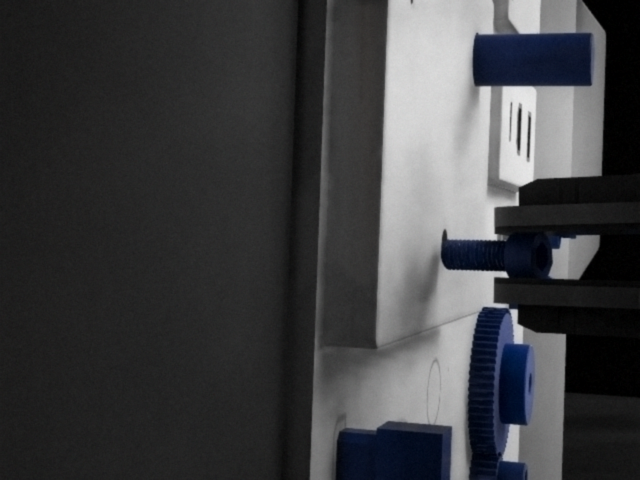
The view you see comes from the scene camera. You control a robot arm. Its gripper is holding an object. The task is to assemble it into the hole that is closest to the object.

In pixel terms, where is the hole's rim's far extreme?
[447, 245]
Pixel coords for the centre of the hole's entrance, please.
[444, 245]
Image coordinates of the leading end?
[448, 254]
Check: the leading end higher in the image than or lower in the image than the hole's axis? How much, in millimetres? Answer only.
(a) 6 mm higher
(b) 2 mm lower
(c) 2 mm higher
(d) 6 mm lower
b
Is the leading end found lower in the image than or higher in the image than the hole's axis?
Lower
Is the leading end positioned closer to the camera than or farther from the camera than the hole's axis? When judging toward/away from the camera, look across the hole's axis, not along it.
Closer
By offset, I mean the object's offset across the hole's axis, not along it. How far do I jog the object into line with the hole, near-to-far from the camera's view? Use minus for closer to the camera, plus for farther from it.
+10 mm
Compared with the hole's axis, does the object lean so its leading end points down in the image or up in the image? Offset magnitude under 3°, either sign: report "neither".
neither
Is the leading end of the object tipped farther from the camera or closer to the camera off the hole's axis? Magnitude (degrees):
Farther, 19.7°
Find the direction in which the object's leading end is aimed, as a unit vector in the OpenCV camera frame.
[-0.80, -0.01, 0.59]
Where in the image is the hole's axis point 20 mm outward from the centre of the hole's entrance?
[516, 248]
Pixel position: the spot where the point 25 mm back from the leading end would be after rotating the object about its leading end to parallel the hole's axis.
[541, 258]
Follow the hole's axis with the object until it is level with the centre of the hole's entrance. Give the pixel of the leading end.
[437, 254]
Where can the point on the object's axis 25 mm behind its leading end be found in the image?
[531, 256]
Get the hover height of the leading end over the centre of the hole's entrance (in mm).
3 mm
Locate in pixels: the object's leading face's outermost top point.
[448, 239]
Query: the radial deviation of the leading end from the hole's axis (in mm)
10 mm
